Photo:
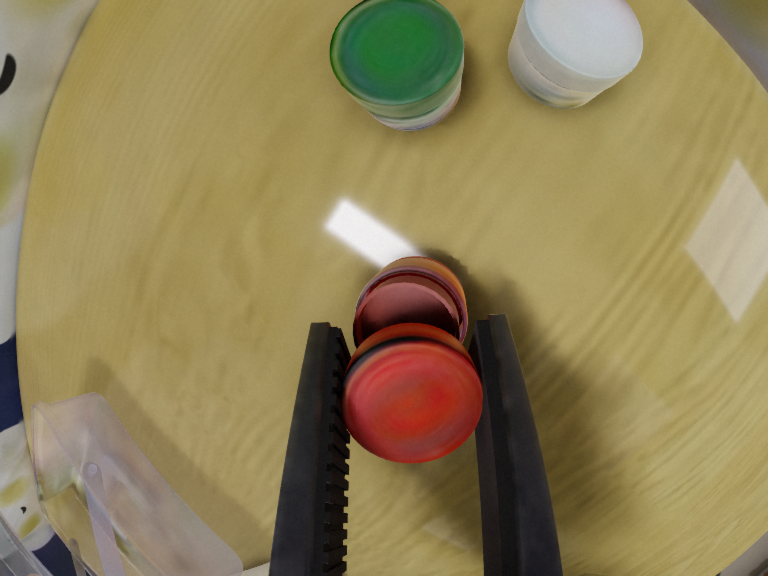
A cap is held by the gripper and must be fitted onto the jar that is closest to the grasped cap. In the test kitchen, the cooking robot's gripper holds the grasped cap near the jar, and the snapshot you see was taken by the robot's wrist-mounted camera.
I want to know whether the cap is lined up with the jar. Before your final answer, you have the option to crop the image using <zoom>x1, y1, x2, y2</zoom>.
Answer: <zoom>220, 220, 520, 520</zoom>
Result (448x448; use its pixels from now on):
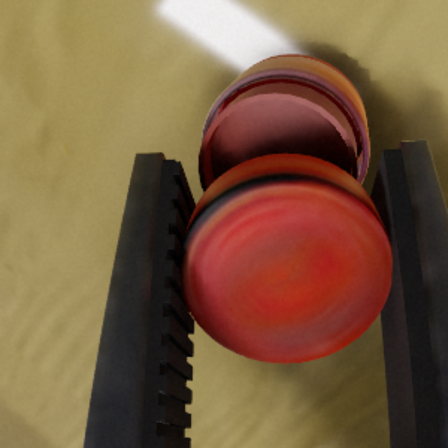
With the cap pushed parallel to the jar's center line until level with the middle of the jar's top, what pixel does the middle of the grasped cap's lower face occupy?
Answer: [288, 234]
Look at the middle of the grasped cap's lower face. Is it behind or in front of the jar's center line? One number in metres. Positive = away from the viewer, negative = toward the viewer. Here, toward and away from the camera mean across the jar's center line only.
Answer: 0.0109
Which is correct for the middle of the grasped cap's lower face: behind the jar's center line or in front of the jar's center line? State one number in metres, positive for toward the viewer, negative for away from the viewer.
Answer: -0.0109
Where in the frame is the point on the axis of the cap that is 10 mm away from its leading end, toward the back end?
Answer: [285, 274]
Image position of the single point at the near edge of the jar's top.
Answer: [297, 95]
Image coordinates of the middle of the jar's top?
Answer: [276, 172]
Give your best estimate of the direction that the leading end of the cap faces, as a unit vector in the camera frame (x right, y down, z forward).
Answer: [0.06, -0.16, 0.99]
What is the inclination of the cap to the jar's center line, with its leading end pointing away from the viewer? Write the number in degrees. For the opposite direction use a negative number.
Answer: 6
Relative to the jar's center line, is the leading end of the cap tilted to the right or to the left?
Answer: left
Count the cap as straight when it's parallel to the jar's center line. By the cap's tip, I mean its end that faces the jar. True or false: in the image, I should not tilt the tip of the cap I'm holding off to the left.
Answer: True
